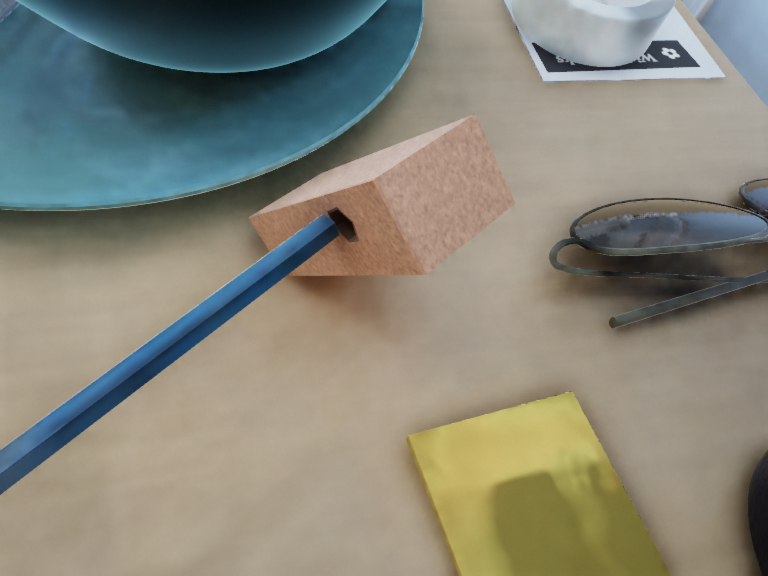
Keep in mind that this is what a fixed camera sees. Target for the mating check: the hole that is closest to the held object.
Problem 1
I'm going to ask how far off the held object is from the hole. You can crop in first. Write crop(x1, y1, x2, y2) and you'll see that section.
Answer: crop(240, 180, 380, 320)
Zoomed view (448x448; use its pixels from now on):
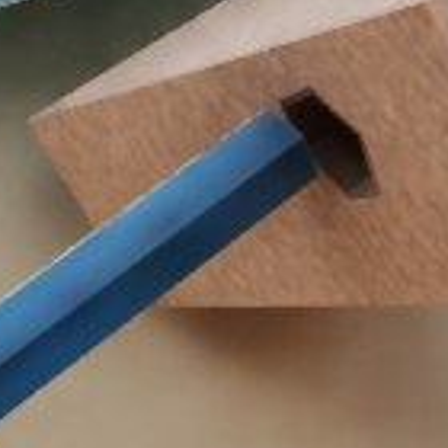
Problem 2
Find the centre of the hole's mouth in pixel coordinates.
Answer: (331, 144)
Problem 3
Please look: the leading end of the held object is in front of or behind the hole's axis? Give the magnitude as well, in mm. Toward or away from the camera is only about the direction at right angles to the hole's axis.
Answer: 5 mm behind
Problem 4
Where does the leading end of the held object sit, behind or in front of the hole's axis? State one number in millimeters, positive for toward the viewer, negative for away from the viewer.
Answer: -5
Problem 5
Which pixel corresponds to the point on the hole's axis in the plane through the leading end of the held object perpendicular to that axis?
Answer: (326, 146)
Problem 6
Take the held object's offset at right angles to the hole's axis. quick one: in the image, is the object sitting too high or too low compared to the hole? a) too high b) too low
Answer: a
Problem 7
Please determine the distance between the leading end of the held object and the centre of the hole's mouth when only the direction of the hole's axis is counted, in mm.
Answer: 0
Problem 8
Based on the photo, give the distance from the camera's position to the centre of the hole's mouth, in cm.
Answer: 12.9 cm
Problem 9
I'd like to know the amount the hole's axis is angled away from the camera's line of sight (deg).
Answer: 64
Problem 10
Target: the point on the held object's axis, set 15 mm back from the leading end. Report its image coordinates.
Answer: (136, 253)
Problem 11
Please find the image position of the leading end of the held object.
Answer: (287, 140)
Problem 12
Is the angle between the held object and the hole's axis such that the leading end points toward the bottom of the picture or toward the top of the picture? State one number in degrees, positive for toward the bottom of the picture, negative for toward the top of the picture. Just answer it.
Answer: -3
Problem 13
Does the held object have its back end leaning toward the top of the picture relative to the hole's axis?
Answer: No
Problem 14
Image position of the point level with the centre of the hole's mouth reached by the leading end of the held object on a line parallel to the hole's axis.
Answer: (292, 138)
